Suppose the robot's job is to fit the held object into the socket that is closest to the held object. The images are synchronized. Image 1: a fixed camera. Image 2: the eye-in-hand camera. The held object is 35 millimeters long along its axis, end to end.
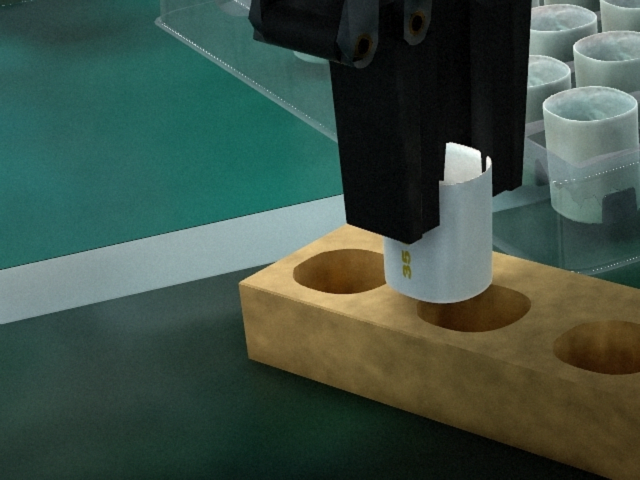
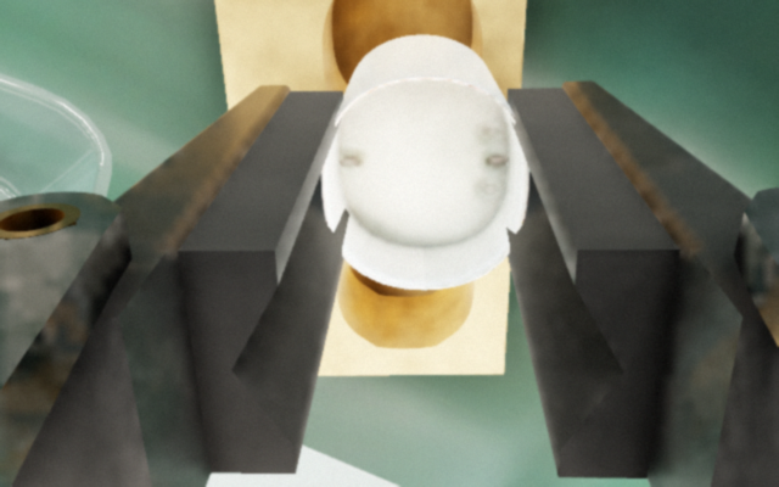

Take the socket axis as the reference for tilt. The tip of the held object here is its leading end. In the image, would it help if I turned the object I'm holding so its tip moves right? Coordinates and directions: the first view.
Yes

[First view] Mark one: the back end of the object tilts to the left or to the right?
right

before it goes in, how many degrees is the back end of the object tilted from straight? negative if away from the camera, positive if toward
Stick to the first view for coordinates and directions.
+2°

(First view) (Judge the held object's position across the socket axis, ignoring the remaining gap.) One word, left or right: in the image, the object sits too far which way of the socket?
left

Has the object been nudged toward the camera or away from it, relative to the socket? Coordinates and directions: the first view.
Away from it

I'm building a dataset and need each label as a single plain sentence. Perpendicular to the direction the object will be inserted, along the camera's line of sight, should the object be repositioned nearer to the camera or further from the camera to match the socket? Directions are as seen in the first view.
It should be repositioned nearer to the camera.
